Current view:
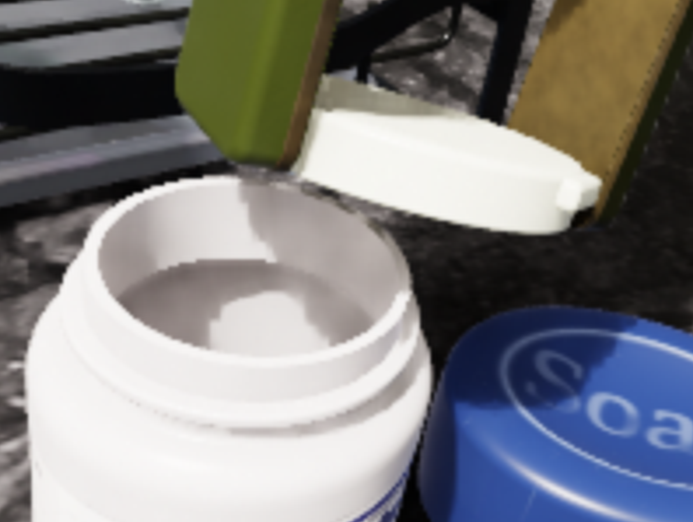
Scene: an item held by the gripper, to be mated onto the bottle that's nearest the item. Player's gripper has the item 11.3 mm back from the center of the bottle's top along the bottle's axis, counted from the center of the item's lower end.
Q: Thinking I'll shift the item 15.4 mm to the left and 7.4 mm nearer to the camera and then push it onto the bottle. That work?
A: No. Tilt the item's top 5° to the left and 21° nearer to the camera, pivoting on its bottom. Then make that move, and slide it straight on.
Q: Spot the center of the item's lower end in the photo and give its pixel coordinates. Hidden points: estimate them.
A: (404, 175)
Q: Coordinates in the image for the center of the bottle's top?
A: (257, 261)
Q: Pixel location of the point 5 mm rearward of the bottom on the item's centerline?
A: (414, 137)
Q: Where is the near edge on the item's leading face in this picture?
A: (416, 215)
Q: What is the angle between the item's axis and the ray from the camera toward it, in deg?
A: 80°
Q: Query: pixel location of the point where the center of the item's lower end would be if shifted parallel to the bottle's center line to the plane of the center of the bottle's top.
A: (389, 247)
